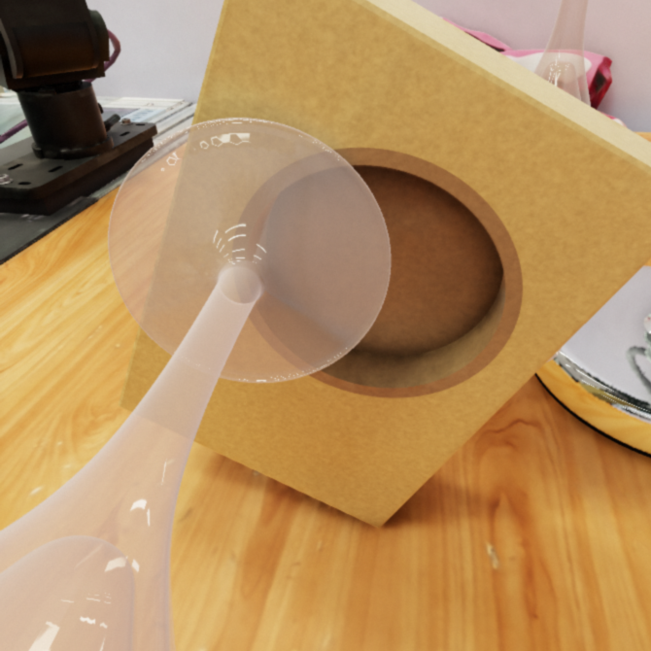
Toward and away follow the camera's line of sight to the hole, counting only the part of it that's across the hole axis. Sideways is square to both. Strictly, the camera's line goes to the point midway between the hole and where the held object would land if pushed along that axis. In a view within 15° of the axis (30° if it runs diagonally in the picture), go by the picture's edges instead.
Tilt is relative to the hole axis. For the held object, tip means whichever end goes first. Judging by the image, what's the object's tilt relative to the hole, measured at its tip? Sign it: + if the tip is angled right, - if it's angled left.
-6°
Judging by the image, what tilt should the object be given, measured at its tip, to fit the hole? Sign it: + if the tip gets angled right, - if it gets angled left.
6°
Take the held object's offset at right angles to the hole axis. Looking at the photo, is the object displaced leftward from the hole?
Yes
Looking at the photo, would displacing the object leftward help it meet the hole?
No
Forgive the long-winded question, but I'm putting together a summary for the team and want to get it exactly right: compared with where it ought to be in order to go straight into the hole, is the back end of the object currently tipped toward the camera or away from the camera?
Toward
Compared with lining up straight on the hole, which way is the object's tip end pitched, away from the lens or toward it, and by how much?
Away from the lens, 16°
